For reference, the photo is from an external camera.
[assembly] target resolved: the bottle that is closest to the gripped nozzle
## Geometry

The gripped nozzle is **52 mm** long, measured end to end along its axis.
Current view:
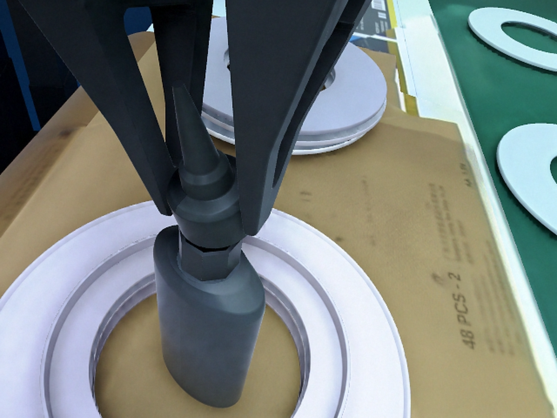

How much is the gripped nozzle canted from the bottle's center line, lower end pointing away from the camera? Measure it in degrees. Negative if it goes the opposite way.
9

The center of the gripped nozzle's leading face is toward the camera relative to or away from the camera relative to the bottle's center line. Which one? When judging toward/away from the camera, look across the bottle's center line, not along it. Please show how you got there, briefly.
Lower end at (218, 213), bottle at (211, 231)
Gap along the axis ≈ 4.2 mm
Pushed straight on, it lands at (217, 222)
Its miss has a component of 9.2 px away from the camera
Scale that way ≈ 2.33 px/mm
Offset = 9.2 / 2.33 = 3.9 mm
Answer: Away

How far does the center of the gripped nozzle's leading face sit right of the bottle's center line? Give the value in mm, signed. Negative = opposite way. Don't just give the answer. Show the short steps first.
Lower end at (218, 213), bottle at (211, 231)
Gap along the axis ≈ 4.2 mm
Pushed straight on, it lands at (217, 222)
Its miss has a component of 5.9 px right
Scale that way ≈ 3.1 px/mm
Offset = 5.9 / 3.1 = 1.9 mm
Answer: 1.9

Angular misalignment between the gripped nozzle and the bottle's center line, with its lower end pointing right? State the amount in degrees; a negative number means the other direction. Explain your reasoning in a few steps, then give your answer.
Lower end at (218, 213)
50 mm back along its center line: (179, 90)
If it were straight, that would be at (230, 73)
The difference has a component of 48.4 px left
At about 4.36 px/mm, that's 48.4 / 4.36 = 11.1 mm
Its upper end leans asin(11.1 / 50) = 13° that way, so its lower end points right
Answer: 13
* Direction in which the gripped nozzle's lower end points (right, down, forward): [0.06, 0.57, 0.82]
